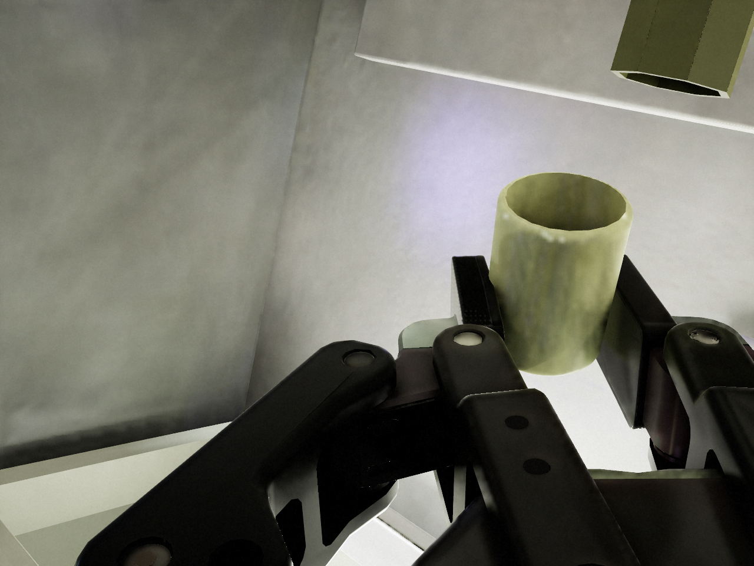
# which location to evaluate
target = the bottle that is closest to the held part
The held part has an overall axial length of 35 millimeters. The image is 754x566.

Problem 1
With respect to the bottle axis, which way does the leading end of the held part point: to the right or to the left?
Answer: Left
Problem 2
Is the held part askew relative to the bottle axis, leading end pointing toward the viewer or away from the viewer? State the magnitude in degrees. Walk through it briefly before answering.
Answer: If it were straight, the held part would be seen about 93° from end-on
It's seen about 119° from end-on
Its back end leans 119 - 93 = 26° away from the viewer, so its leading end points toward the viewer
So: Toward, 26°
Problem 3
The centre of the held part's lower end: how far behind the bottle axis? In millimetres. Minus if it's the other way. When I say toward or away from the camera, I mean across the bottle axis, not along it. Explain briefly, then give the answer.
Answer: Leading end at [565, 199], bottle at [669, 84]
Gap along the axis ≈ 23.7 mm
Pushed straight on, it lands at [602, 71]
Its miss has a component of 1.1 px away from the viewer
Scale that way ≈ 0.64 px/mm
Offset = 1.1 / 0.64 = 1.7 mm
So: +1.7
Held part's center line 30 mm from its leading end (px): [546, 324]
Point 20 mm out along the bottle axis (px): [634, 196]
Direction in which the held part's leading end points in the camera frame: [-0.02, -0.81, -0.59]
